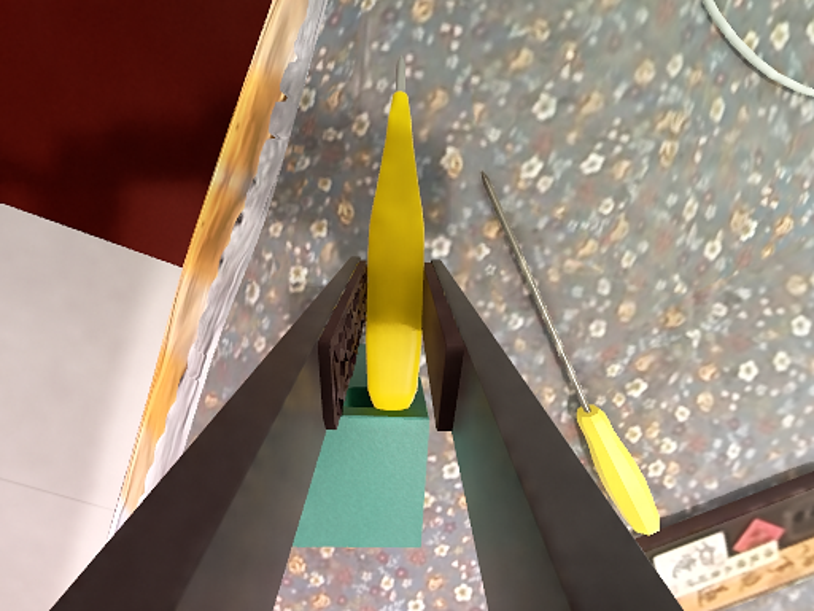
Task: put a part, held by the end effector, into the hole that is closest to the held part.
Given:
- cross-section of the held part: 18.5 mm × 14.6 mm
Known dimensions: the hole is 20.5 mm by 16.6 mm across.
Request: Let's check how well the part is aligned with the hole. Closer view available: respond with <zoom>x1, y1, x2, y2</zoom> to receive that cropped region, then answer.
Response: <zoom>250, 210, 570, 530</zoom>
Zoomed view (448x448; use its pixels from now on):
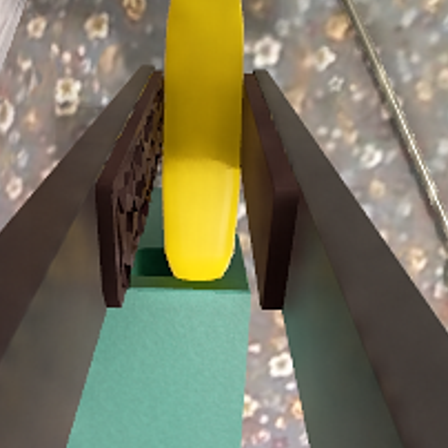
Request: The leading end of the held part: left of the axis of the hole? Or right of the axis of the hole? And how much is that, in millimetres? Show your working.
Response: Leading end at (198, 270), hole at (170, 261)
Gap along the axis ≈ 2.2 mm
Pushed straight in, it lands at (198, 278)
Its miss has a component of 28.3 px right
Scale that way ≈ 3.78 px/mm
Offset = 28.3 / 3.78 = 7.5 mm
=> Right, 7.5 mm
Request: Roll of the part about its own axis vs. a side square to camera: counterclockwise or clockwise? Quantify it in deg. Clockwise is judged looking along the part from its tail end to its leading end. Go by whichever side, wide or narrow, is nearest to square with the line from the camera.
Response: Counterclockwise, 1 degree
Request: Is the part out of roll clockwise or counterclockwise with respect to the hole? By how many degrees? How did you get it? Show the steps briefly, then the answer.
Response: Across its leading end, its midline runs from (171, 270) to (225, 270)
Matched to the hole, that would run from (171, 270) to (225, 271)
So it's rolled about 1° counterclockwise
=> Counterclockwise, 1 degree
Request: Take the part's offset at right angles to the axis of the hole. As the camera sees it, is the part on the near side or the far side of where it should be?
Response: the near side
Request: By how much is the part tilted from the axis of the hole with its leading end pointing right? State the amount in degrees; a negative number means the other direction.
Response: 1
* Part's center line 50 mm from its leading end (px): (204, 70)
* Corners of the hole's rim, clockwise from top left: (138, 247), (207, 249), (207, 277), (127, 275)
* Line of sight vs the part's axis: 64 degrees
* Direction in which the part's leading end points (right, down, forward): [-0.03, 0.99, 0.12]
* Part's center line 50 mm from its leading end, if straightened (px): (207, 70)
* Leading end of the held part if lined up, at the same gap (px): (170, 254)
